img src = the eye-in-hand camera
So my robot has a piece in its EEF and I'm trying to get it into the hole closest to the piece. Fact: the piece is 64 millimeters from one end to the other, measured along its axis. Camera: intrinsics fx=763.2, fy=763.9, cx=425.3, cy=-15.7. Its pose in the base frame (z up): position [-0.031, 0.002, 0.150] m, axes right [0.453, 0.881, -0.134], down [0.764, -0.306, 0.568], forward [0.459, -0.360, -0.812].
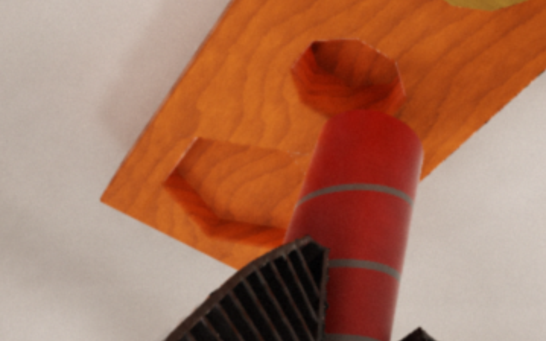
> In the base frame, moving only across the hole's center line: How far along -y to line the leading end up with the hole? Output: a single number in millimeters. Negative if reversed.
5.4
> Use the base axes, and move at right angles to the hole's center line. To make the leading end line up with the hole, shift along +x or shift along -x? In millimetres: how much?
8.0 mm -x
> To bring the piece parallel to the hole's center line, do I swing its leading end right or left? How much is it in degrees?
0.2° right
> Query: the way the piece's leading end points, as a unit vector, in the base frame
[-0.01, 0.00, -1.00]
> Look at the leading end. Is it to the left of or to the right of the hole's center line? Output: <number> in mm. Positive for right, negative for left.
9.4
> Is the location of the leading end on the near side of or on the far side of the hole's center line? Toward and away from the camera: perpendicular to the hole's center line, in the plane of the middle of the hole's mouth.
Far side
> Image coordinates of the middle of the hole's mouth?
(347, 84)
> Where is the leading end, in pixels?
(371, 144)
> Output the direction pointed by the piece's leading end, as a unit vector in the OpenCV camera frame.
[0.13, -0.58, 0.81]
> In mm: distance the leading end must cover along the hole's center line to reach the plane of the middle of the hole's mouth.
14.1 mm
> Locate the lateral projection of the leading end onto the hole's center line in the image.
(333, 126)
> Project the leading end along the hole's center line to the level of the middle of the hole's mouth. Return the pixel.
(382, 101)
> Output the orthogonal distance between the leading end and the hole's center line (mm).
9.6
